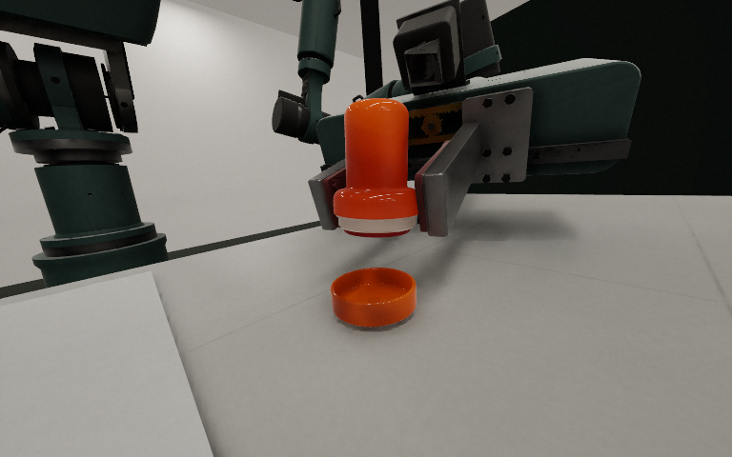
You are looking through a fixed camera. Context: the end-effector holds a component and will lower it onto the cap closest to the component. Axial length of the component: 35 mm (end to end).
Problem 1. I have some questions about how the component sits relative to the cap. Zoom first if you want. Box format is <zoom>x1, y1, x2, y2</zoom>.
<zoom>180, 60, 540, 420</zoom>
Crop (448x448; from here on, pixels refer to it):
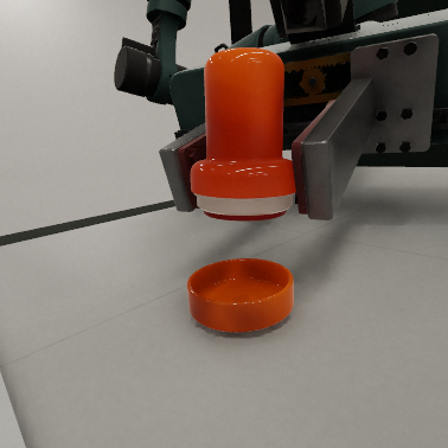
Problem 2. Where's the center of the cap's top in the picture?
(239, 277)
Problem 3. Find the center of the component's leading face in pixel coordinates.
(244, 210)
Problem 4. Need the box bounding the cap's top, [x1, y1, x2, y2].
[186, 257, 293, 303]
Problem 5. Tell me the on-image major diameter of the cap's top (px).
107
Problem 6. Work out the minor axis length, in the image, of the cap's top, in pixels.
45
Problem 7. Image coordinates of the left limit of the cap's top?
(186, 280)
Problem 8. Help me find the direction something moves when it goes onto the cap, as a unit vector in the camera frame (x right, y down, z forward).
[0.07, 0.97, 0.21]
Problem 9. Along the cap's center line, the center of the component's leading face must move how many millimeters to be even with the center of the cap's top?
14.9 mm
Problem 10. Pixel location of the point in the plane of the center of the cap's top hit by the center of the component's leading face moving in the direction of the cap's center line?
(248, 268)
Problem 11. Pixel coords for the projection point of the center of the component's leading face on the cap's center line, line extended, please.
(235, 216)
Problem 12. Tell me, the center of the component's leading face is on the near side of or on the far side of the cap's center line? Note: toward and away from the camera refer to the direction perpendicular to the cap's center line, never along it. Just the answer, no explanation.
far side
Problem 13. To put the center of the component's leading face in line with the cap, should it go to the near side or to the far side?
near side
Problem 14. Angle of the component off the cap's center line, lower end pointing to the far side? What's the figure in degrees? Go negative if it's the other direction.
0
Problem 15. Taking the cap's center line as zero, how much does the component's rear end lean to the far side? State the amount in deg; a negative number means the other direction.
0
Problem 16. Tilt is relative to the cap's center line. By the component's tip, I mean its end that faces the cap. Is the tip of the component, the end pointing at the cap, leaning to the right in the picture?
No
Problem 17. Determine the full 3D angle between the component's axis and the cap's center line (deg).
3
